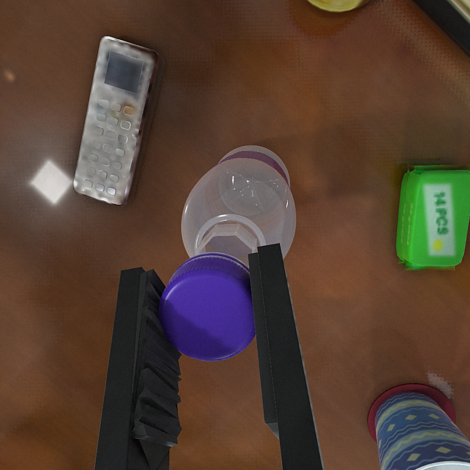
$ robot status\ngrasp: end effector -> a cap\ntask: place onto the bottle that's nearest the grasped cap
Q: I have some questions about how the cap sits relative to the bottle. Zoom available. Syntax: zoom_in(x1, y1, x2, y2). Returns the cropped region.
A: zoom_in(140, 200, 290, 350)
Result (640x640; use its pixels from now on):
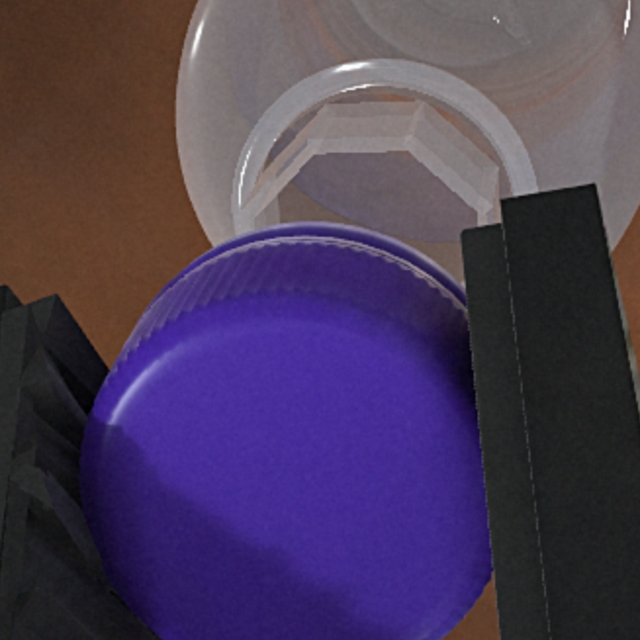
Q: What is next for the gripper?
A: Move the cap 2.3 mm towards the camera. Then push it straight on.
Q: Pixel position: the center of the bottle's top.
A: [367, 260]
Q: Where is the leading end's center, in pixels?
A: [319, 404]
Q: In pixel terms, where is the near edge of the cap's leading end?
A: [376, 228]
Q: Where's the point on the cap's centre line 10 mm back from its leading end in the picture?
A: [302, 462]
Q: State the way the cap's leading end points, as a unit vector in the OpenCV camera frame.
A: [0.07, -0.28, 0.96]
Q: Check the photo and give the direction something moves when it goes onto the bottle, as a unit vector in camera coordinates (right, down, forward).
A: [0.08, -0.26, 0.96]
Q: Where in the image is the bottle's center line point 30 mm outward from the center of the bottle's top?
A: [325, 390]
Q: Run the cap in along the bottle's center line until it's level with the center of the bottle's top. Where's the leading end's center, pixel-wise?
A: [358, 283]
